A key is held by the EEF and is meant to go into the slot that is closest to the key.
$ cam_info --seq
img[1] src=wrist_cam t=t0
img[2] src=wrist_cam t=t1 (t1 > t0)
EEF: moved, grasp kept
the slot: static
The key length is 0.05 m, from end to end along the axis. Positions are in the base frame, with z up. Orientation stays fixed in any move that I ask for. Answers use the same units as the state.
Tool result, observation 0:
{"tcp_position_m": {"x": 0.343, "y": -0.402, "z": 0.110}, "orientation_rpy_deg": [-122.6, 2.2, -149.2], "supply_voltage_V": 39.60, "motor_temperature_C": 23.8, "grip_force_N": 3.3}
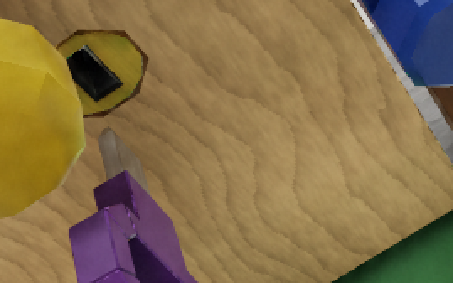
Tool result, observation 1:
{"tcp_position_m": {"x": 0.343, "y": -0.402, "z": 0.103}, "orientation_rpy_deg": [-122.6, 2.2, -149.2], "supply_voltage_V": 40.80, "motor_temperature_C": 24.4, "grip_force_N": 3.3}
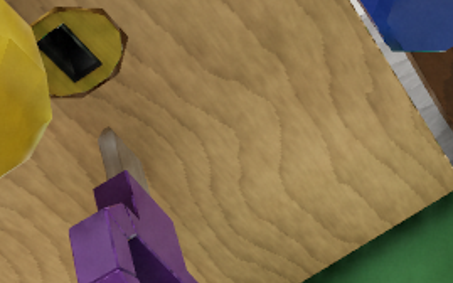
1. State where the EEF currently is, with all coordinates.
{"x": 0.343, "y": -0.402, "z": 0.103}
